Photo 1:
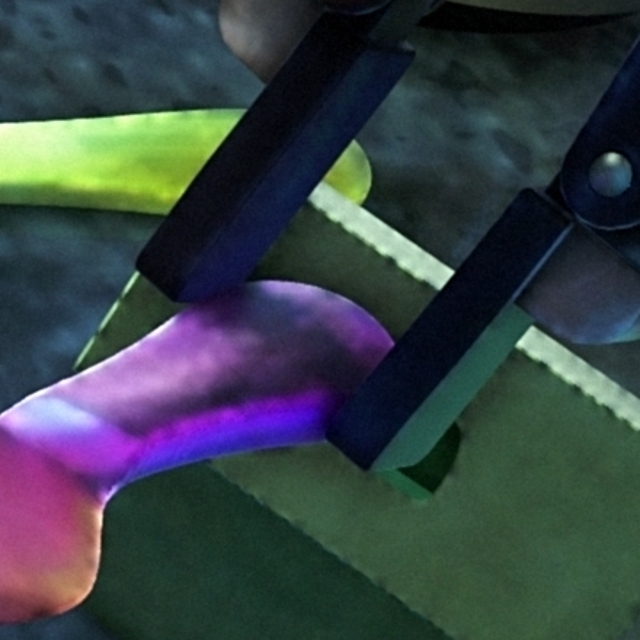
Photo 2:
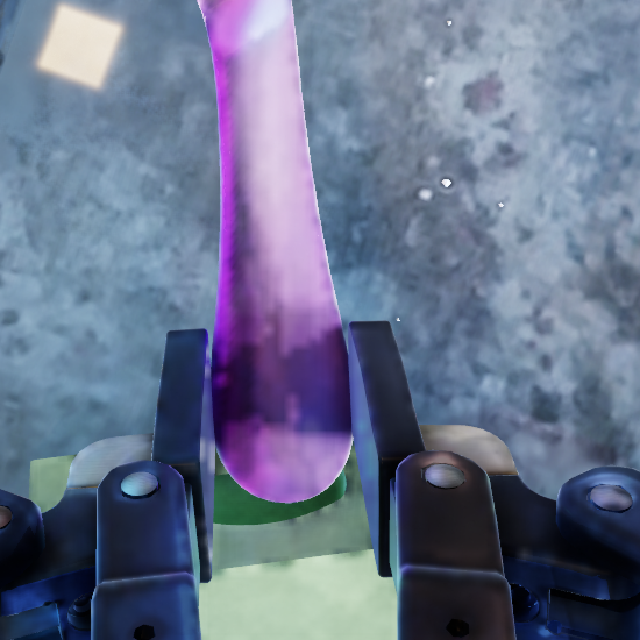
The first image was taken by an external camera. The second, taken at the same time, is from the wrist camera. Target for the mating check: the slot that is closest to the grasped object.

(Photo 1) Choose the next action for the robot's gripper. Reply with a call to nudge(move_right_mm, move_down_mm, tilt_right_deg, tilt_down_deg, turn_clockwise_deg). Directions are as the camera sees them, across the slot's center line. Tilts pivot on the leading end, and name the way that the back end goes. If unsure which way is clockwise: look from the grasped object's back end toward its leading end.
nudge(0.3, 6.9, 9, -11, 0)
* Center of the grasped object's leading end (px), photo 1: [343, 332]
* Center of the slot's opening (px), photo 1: [354, 392]
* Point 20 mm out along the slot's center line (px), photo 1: [317, 386]
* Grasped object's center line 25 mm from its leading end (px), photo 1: [265, 364]
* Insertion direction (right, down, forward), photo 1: [0.26, 0.04, 0.96]
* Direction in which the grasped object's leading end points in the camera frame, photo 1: [0.40, -0.15, 0.90]
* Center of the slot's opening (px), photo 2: [265, 495]
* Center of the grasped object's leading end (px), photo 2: [291, 494]
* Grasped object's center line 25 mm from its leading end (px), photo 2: [280, 359]
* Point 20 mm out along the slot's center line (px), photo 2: [256, 408]
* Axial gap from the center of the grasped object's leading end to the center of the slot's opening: 5 mm
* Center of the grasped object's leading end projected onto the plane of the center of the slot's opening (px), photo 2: [293, 515]
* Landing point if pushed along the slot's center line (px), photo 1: [352, 333]
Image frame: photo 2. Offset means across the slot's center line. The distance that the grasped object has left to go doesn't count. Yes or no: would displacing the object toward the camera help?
No
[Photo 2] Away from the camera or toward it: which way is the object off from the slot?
toward
